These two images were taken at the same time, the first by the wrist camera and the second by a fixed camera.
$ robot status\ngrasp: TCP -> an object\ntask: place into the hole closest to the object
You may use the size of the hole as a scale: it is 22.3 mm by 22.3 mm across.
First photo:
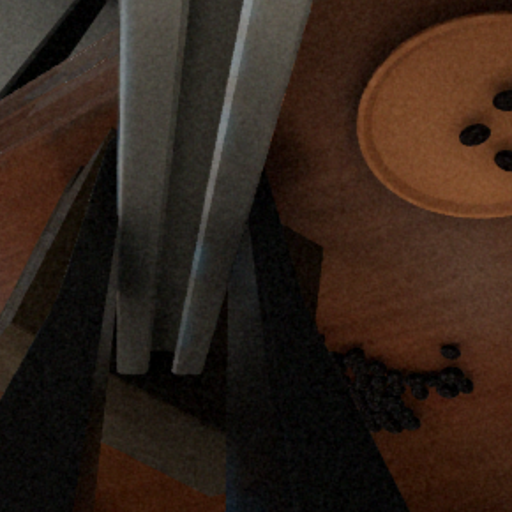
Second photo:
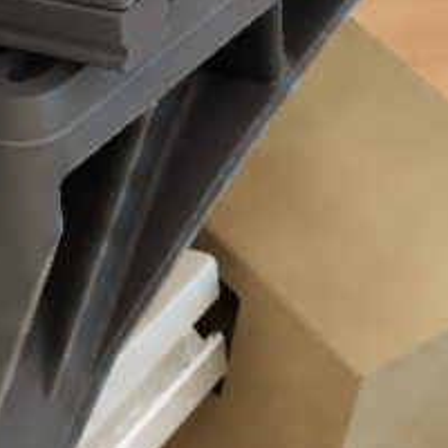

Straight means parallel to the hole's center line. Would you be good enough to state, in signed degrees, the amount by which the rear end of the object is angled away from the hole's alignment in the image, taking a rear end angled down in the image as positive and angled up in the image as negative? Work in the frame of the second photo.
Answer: +15°

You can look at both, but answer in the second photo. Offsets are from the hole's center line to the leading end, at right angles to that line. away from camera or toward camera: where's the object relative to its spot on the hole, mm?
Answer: toward camera, 4 mm

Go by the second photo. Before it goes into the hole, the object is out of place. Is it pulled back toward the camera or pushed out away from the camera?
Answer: Pulled back

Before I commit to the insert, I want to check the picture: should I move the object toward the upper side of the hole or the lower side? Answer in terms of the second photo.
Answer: Move it toward the lower side in the picture.

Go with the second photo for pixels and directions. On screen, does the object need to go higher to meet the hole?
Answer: No

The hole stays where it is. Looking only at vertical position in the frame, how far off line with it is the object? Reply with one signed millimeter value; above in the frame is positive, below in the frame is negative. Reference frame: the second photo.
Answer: +2 mm

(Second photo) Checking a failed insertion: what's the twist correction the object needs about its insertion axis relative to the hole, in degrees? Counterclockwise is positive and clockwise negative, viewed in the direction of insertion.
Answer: -17°

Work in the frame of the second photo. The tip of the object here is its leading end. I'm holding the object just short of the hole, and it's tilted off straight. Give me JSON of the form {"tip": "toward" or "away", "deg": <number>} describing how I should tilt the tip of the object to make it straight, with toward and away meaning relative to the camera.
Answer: {"tip": "toward", "deg": 15}
